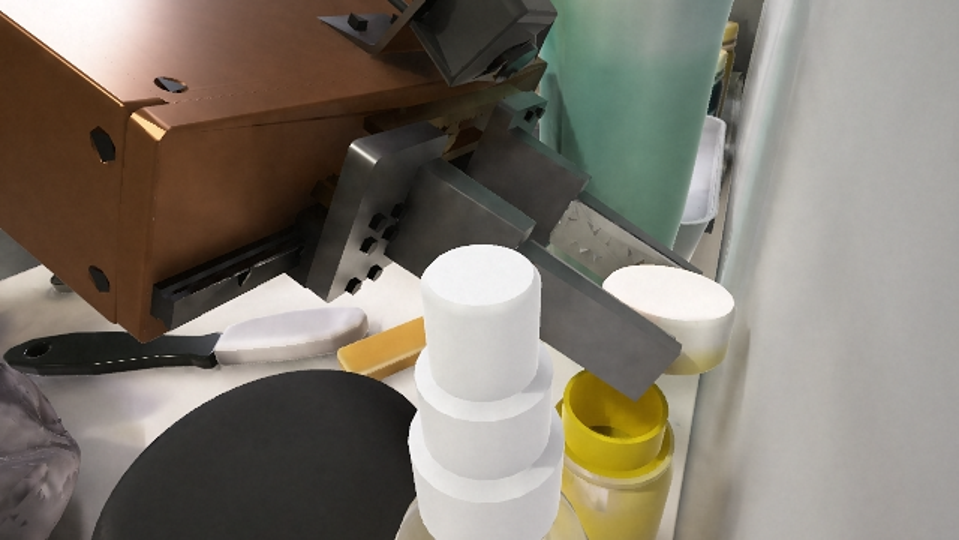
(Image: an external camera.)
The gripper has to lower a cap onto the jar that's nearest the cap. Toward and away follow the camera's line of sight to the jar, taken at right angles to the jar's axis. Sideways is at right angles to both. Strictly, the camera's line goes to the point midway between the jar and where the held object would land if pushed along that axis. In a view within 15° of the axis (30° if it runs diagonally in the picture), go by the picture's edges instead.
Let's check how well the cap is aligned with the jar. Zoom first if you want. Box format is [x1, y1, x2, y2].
[510, 210, 810, 510]
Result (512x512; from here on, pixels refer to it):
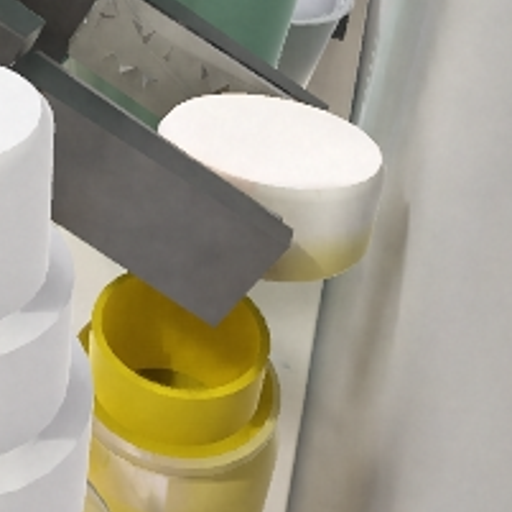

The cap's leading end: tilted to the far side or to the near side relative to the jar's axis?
Near side

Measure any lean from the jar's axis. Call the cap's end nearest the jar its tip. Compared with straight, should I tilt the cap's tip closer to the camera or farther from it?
Farther from the camera.

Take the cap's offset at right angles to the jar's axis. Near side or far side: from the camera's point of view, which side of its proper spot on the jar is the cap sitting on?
Far side

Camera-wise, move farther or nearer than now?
Nearer
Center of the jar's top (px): (179, 326)
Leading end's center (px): (253, 221)
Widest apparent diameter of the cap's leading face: 227 px
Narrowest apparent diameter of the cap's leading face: 107 px
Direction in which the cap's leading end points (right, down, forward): [-0.04, 0.91, 0.42]
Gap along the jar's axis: 13.2 mm
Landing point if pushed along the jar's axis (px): (240, 286)
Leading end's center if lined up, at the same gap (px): (189, 260)
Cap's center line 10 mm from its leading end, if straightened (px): (264, 167)
